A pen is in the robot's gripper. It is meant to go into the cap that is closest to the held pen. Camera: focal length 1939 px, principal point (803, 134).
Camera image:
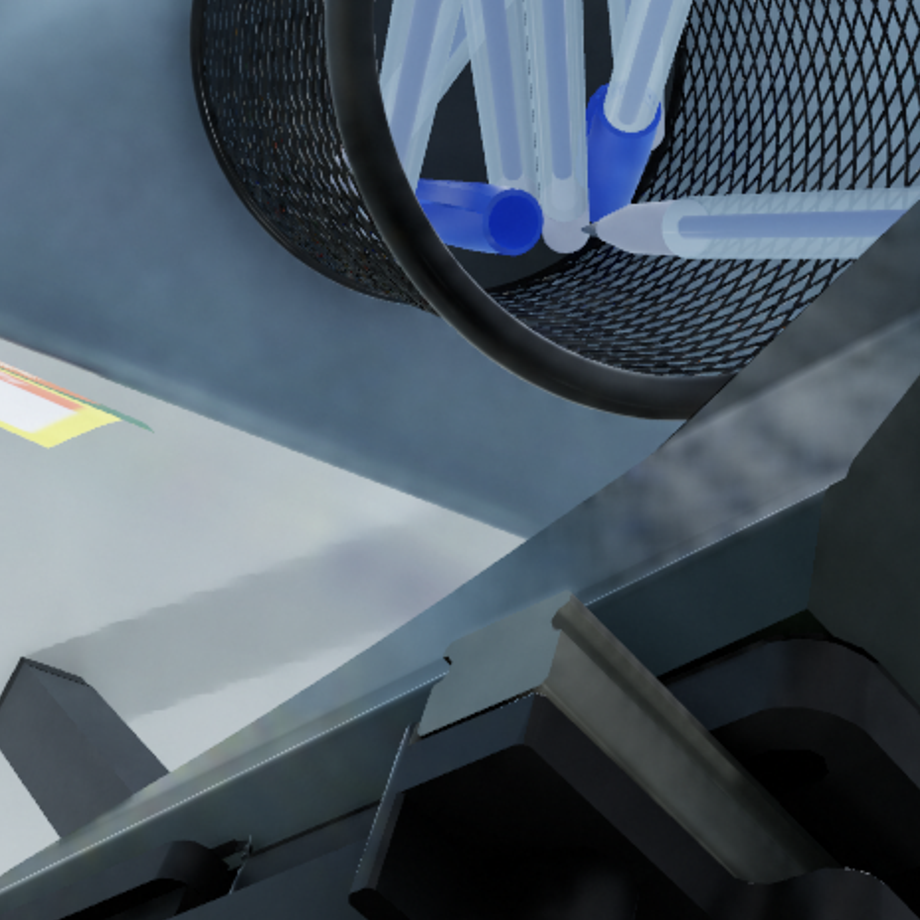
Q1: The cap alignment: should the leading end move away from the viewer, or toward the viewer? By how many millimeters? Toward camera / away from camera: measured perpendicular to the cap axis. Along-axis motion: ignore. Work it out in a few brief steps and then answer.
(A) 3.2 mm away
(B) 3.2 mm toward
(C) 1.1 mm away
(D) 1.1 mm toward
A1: Leading end at (583, 229), cap at (513, 222)
Gap along the axis ≈ 15.0 mm
Pushed straight in, it lands at (534, 222)
Its miss has a component of 20.8 px away from the viewer
Scale that way ≈ 6.55 px/mm
Offset = 20.8 / 6.55 = 3.2 mm
=> B

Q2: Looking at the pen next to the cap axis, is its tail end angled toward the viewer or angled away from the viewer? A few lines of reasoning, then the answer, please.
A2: If it were straight, the pen would be seen about 27° from end-on
It's seen about 31° from end-on
Its tail end leans 31 - 27 = 4° away from the viewer, so its leading end points toward the viewer
=> away

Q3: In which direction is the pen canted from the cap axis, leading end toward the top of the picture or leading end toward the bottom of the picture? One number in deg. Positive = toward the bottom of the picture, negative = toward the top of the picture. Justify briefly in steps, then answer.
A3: Leading end at (583, 229)
50 mm back along its center line: (811, 224)
If it were straight, that would be at (784, 260)
The difference has a component of 39.7 px toward the top of the picture
At about 8.92 px/mm, that's 39.7 / 8.92 = 4.5 mm
Its tail end leans asin(4.5 / 50) = 5° that way, so its leading end points toward the bottom of the picture
=> +5
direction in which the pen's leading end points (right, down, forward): [-0.61, 0.05, 0.79]
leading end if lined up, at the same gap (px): (561, 229)
